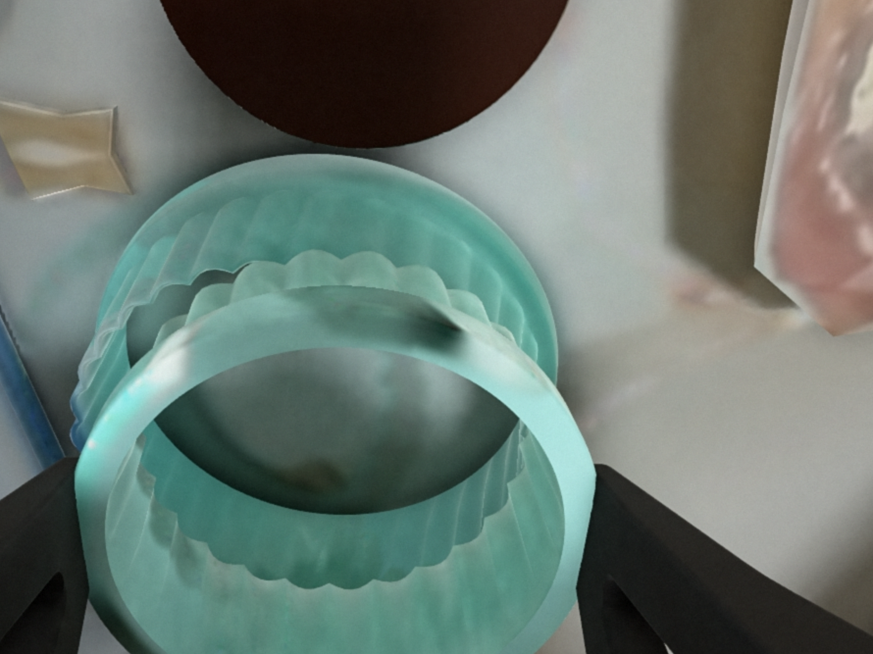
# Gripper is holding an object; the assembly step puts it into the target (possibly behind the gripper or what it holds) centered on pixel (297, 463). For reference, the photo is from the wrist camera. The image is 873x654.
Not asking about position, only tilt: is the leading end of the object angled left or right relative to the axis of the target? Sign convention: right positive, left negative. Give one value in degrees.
-8
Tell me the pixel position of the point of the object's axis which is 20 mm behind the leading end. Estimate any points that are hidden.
[335, 527]
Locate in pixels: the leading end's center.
[334, 439]
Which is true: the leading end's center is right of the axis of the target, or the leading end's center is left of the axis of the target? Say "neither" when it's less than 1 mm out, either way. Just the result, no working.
right
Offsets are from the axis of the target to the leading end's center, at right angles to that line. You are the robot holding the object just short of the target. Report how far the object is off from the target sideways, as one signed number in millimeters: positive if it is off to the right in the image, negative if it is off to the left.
+4.8 mm
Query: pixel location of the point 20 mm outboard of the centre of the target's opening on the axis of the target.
[275, 545]
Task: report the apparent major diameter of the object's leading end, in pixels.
412 px
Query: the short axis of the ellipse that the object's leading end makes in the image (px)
345 px
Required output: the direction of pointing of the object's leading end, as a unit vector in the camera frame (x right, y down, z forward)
[-0.03, -0.47, 0.88]
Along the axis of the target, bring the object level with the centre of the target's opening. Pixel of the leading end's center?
[345, 393]
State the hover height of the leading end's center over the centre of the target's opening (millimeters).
12.4 mm
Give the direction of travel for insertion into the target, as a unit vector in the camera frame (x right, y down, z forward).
[0.12, -0.50, 0.86]
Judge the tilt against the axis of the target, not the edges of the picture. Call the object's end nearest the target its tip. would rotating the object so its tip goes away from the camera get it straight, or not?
no
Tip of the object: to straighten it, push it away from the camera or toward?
Toward
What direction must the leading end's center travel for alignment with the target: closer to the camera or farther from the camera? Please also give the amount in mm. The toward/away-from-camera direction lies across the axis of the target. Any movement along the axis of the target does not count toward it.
farther, 16.8 mm
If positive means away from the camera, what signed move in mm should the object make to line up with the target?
+16.8 mm
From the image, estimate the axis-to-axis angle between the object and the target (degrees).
9 deg
